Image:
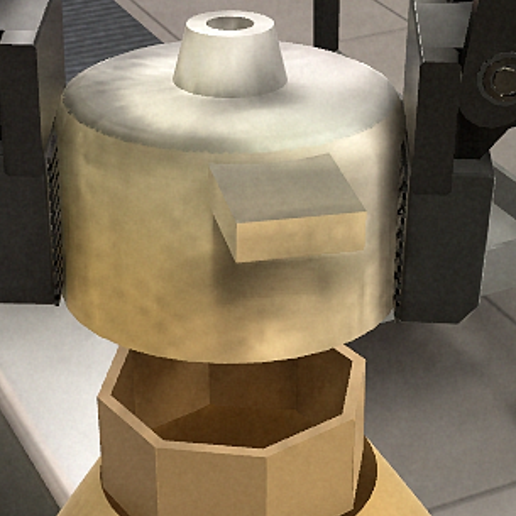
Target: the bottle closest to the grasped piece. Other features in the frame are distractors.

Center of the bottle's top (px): (233, 377)
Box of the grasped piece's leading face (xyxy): [63, 226, 398, 372]
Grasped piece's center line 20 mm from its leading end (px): (229, 121)
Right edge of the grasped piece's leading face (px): (397, 291)
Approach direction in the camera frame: [0.02, 0.88, 0.48]
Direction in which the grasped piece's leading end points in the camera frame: [0.00, 0.91, 0.40]
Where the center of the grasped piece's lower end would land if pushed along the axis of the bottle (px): (232, 386)
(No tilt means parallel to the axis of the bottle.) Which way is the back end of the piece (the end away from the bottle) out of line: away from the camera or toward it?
Away from the camera
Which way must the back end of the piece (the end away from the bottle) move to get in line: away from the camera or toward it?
Toward it
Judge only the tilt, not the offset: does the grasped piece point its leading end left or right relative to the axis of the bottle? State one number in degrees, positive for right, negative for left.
-1
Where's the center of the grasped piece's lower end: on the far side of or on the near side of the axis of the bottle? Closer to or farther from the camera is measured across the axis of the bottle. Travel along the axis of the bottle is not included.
Near side
